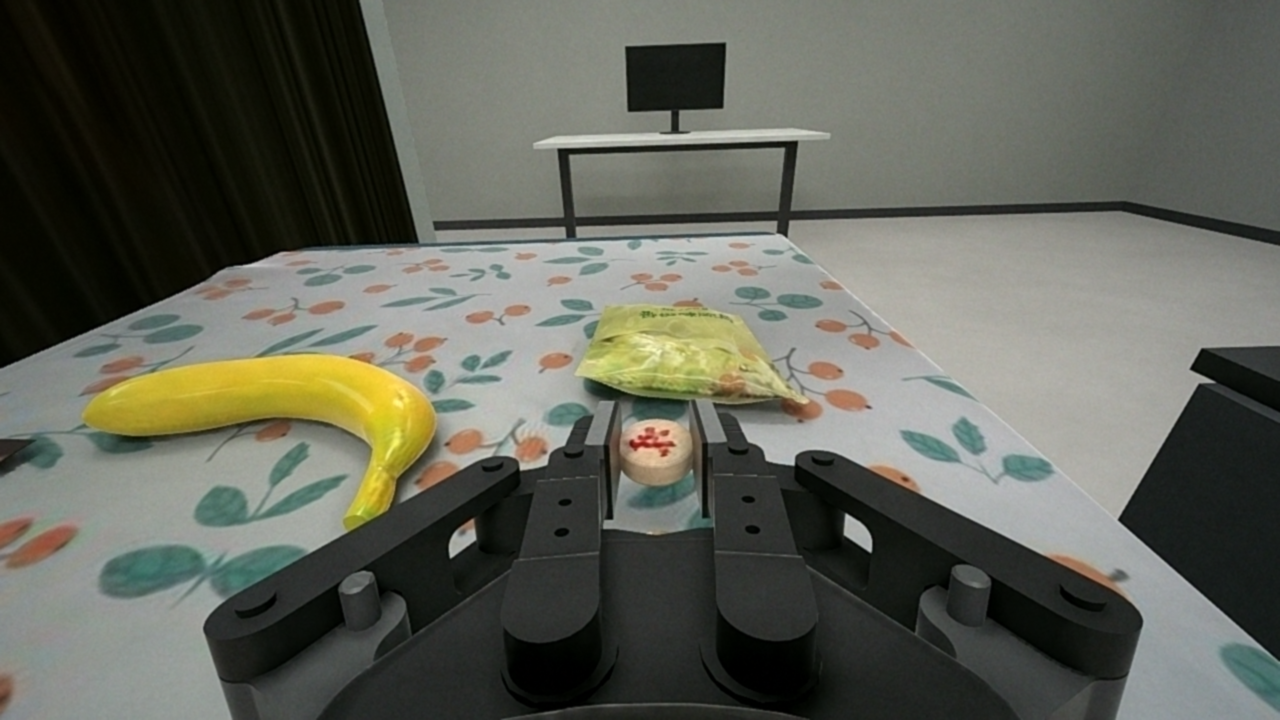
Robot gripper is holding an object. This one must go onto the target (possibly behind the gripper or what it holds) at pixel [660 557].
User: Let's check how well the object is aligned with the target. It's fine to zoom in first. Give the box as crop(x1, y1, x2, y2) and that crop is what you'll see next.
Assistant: crop(500, 410, 740, 650)
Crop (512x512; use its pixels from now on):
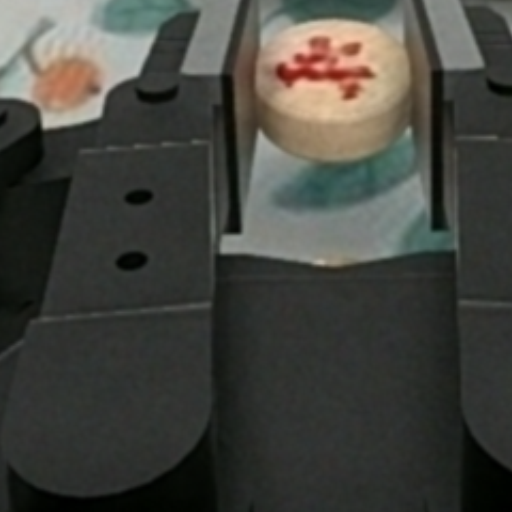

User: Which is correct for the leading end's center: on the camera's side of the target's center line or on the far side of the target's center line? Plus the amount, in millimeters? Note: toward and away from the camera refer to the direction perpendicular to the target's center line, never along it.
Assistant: Far side, 14.6 mm

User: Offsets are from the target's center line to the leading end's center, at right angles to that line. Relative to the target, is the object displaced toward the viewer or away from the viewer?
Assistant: Away from the viewer

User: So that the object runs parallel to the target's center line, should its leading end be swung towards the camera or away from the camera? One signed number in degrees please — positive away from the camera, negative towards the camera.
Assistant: 1

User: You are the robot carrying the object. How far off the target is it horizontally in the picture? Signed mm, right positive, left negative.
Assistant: -0.8 mm

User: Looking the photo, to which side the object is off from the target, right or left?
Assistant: Left
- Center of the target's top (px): (342, 315)
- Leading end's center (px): (333, 112)
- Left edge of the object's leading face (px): (254, 113)
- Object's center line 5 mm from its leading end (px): (333, 86)
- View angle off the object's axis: 51°
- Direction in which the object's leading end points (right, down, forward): [0.04, 0.89, 0.46]
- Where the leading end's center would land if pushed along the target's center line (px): (336, 242)
